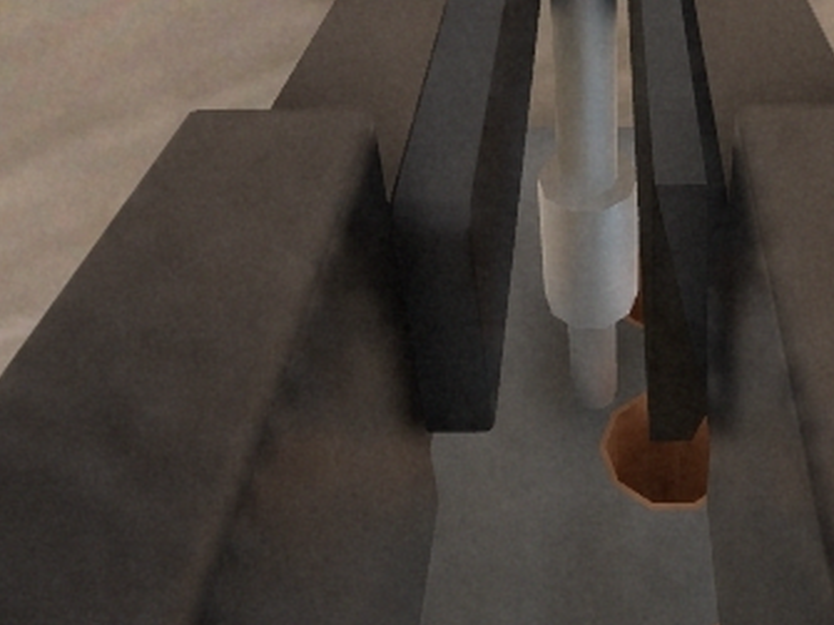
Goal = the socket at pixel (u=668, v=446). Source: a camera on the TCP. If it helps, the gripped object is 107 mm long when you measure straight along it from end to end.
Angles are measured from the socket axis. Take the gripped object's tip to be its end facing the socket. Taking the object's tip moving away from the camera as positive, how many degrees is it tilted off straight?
6°
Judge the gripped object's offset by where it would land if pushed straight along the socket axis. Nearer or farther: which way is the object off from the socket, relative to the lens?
Farther
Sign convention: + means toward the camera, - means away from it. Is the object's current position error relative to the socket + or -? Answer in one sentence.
The error is -.
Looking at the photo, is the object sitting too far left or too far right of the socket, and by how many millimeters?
Too far left, 8 mm
